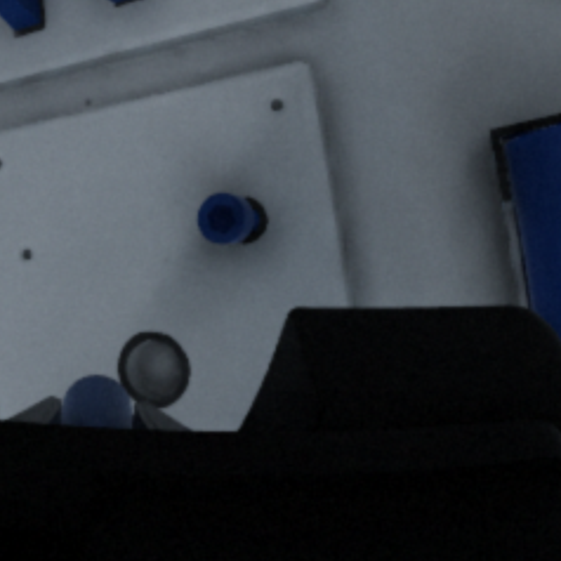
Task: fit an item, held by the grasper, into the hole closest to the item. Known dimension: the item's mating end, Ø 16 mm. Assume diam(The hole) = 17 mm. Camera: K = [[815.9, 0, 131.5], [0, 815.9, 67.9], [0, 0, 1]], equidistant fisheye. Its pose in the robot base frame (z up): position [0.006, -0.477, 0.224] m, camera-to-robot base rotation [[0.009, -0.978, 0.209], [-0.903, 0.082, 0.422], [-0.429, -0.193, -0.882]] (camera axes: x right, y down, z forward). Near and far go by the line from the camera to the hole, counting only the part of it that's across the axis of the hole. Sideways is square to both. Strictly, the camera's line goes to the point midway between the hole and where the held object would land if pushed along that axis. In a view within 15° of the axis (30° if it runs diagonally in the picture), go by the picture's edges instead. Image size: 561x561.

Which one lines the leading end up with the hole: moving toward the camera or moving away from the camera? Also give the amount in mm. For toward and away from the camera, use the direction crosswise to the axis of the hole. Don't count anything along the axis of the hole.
away, 1.7 mm
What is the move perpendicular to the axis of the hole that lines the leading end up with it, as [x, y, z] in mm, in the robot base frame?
[3.0, 3.1, 0.0]
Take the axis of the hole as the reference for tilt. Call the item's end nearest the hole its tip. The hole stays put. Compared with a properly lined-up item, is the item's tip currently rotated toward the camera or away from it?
The tip is rotated 24° away from the camera.
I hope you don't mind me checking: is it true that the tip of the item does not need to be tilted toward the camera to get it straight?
No
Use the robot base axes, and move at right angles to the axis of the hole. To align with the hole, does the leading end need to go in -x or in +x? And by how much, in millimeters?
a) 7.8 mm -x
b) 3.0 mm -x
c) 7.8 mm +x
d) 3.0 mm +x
d
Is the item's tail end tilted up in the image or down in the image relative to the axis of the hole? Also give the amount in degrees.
down, 16°
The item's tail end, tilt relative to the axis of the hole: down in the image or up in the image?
down
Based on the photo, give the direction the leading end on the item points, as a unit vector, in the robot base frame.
[0.10, 0.46, -0.88]
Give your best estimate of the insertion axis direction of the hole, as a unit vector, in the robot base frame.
[0.00, 0.00, -1.00]
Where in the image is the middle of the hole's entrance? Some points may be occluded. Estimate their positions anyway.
(153, 370)
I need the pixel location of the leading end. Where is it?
(96, 406)
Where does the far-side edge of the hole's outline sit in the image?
(127, 379)
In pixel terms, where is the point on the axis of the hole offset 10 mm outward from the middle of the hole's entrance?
(138, 375)
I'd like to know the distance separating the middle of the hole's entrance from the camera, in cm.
23.1 cm
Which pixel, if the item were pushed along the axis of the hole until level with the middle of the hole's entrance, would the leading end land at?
(163, 381)
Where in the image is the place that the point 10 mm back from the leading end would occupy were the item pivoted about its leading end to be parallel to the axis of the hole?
(75, 414)
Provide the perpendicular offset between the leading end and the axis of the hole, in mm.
4.3 mm
